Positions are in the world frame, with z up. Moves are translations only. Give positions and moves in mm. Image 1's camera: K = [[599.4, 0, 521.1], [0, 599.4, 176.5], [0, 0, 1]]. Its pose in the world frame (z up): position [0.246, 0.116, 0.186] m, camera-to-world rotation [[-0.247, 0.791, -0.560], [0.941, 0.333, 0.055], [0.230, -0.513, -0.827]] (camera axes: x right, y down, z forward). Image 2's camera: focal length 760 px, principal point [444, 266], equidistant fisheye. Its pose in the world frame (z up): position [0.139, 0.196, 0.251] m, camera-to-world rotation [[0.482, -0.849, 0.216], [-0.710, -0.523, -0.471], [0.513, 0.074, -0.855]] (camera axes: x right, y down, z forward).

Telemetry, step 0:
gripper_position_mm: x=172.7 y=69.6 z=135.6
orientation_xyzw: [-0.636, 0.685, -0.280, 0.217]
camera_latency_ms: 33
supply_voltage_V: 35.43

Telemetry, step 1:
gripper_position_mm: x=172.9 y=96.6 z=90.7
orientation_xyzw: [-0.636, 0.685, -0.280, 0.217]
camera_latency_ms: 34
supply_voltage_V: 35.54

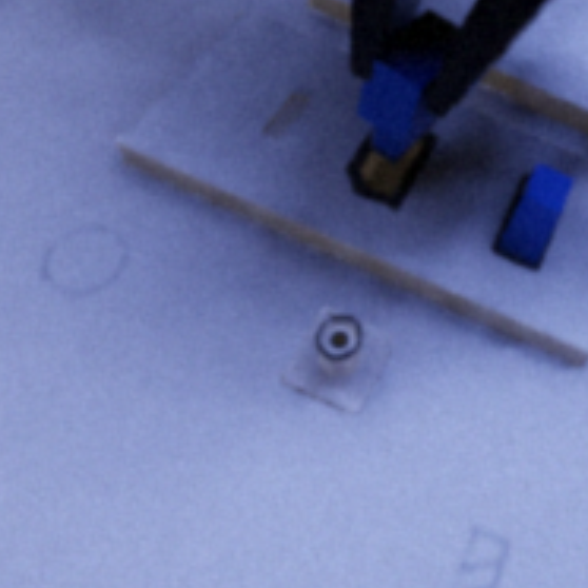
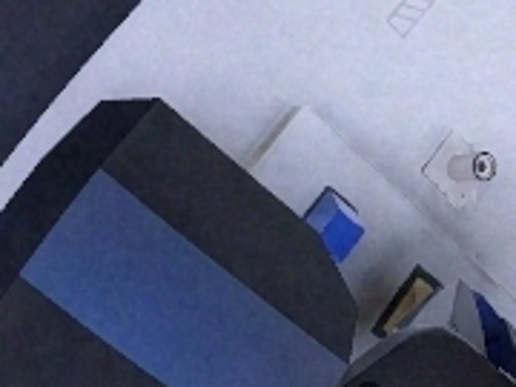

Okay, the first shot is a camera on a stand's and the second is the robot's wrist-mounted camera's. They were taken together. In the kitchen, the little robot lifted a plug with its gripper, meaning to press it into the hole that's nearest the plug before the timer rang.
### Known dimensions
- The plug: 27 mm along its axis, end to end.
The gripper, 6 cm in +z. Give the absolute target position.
x=172.9 y=96.6 z=150.7
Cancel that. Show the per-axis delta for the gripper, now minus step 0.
x=0.2 y=27.0 z=-44.9
